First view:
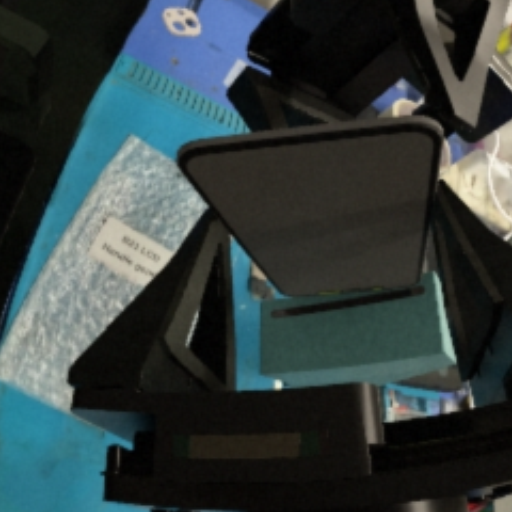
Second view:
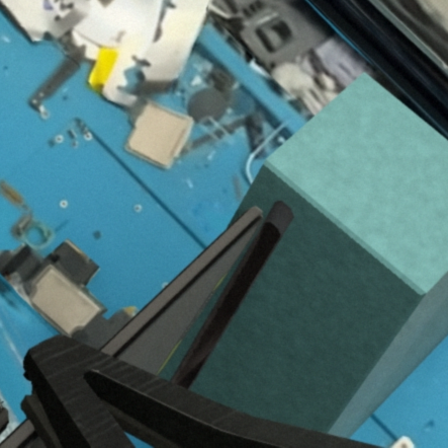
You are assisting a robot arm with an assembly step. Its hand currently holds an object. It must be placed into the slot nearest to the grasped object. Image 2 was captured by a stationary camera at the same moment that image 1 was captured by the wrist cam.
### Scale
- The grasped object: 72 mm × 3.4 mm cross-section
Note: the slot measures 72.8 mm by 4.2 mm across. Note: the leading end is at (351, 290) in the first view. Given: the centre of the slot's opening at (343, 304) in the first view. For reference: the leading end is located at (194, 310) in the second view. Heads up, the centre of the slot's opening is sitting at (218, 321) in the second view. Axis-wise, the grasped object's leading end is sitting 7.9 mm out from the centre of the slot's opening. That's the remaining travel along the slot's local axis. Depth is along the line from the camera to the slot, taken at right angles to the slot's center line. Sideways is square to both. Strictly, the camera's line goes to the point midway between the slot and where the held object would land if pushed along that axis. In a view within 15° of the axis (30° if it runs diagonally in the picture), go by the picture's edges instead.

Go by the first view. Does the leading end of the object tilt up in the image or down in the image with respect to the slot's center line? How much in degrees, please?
Up, 3 deg
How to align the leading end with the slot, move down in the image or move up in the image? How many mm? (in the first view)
Down, 4.3 mm
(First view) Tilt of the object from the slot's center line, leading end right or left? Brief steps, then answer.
Leading end at (351, 290)
50 mm back along its center line: (340, 259)
If it were straight, that would be at (311, 255)
The difference has a component of 28.4 px right
At about 2.22 px/mm, that's 28.4 / 2.22 = 12.8 mm
Its rear end leans asin(12.8 / 50) = 15° that way, so its leading end points left
Answer: Left
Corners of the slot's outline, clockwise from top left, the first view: (282, 309), (410, 288), (411, 296), (282, 316)
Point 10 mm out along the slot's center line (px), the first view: (337, 298)
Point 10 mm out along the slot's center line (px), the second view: (192, 345)
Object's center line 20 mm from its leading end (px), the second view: (153, 350)
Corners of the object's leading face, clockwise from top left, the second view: (254, 206), (267, 216), (137, 408), (125, 398)
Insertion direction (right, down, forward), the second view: [0.56, -0.50, 0.66]
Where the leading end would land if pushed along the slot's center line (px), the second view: (214, 291)
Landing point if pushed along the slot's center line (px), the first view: (356, 294)
